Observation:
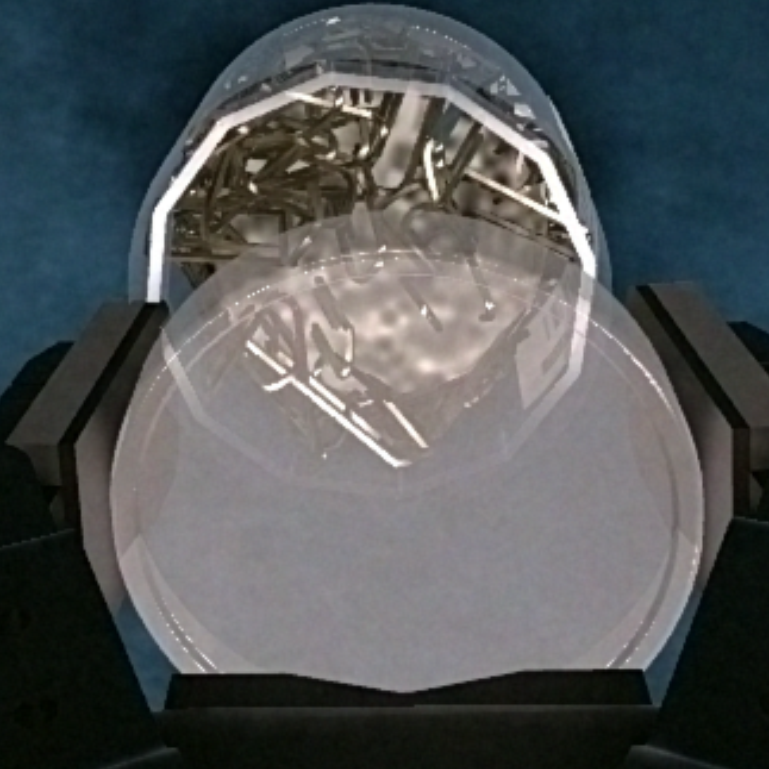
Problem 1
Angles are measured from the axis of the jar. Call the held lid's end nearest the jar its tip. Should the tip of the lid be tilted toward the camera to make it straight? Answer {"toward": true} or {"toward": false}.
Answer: {"toward": false}

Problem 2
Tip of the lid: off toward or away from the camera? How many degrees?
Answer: Toward, 3°

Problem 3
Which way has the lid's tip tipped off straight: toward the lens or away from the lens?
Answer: Toward the lens, by 3°.

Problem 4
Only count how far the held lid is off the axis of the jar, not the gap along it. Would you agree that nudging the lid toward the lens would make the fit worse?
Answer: No

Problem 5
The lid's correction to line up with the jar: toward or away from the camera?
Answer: Toward

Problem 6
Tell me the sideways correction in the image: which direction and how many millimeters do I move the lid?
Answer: Left, 4.7 mm
